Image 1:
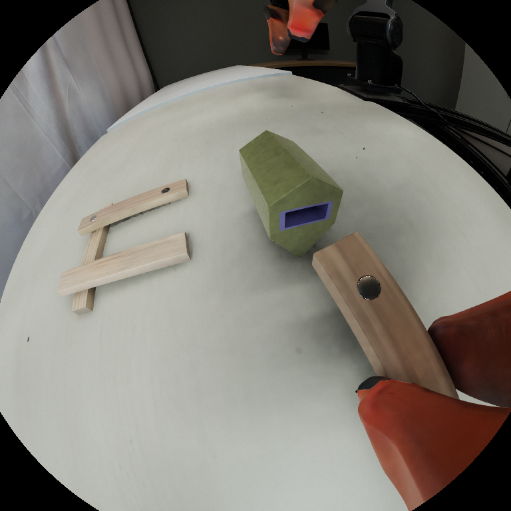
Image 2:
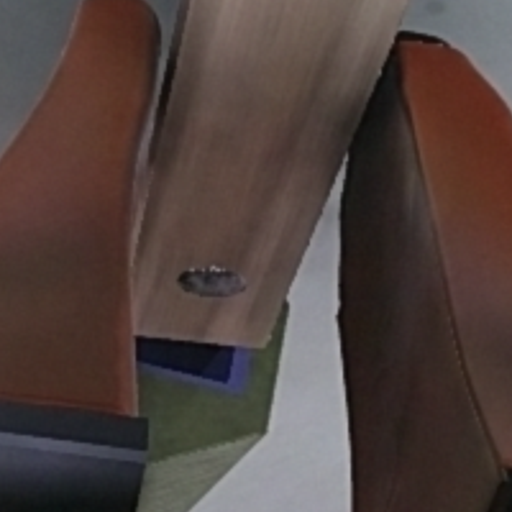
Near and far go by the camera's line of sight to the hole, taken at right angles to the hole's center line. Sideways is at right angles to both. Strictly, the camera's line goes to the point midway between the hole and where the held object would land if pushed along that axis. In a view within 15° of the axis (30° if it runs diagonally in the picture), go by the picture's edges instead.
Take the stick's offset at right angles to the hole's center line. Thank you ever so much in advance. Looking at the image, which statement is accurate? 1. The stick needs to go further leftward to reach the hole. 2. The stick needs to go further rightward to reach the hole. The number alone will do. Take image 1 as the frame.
1

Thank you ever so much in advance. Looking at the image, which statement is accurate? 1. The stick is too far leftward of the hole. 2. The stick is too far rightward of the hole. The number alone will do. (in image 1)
2

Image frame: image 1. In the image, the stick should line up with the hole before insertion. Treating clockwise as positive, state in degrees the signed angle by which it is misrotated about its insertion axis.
-6°

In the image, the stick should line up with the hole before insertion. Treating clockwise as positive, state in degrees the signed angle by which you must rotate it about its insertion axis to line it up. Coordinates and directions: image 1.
+6°

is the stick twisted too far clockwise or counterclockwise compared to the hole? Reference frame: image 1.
counterclockwise

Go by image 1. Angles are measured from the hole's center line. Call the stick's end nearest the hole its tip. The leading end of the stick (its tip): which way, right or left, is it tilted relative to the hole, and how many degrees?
Left, 5°

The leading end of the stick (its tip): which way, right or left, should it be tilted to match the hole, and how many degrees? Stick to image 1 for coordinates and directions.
Right, 5°

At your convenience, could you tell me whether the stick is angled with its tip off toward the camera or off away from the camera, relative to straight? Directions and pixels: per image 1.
Toward

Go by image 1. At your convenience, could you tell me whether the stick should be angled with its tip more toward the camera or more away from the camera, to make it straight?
Away

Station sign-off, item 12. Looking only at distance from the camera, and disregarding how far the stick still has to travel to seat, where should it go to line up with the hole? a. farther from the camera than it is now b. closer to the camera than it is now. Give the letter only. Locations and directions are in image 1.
a

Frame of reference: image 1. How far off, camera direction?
3.5 mm too close to the camera.

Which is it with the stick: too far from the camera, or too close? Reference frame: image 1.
Too close to the camera, 3.5 mm.
